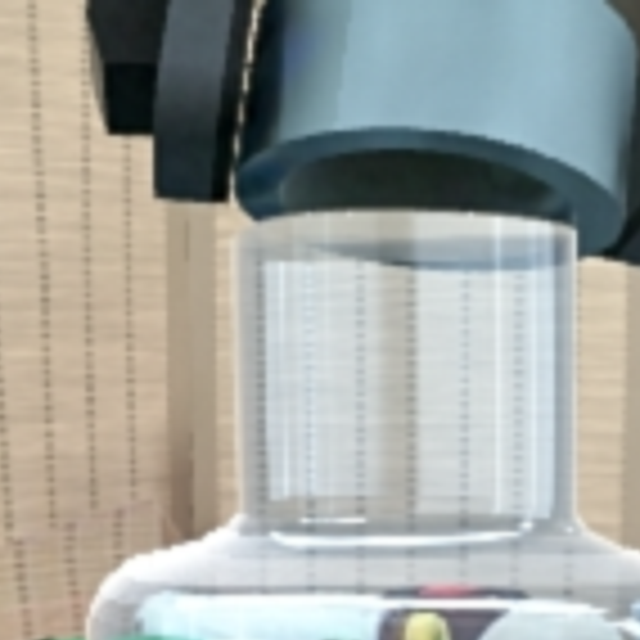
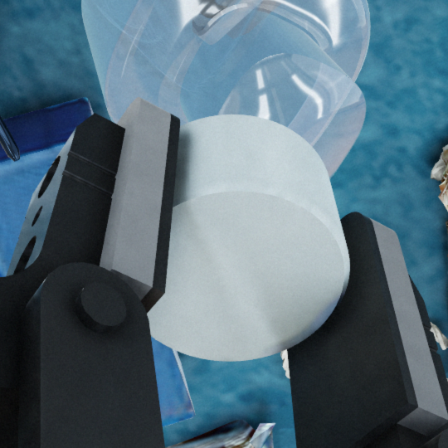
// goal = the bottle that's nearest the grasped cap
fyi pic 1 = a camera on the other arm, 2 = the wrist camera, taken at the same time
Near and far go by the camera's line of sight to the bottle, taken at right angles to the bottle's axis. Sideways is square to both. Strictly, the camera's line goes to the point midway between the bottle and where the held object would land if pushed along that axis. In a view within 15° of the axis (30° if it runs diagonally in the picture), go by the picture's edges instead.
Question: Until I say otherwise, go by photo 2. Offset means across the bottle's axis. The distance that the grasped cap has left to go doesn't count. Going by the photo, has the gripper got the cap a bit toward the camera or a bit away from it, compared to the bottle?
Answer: A bit away from the camera, 3.2 mm.

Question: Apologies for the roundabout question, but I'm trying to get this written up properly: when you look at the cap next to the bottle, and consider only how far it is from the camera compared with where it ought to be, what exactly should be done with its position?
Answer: Move it closer to the camera

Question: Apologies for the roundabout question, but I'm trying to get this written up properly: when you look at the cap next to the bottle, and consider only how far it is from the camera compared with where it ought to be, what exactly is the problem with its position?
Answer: It's too far from the camera

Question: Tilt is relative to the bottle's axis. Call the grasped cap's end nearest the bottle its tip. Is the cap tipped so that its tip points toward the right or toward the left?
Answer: Its tip points toward the right.

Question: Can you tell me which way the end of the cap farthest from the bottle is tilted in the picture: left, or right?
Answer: Left

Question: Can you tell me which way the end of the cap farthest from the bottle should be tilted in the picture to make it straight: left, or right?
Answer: Right

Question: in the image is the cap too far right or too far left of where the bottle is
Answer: too far left

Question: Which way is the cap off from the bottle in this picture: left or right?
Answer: left

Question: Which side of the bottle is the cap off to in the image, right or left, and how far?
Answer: Left, 14.4 mm
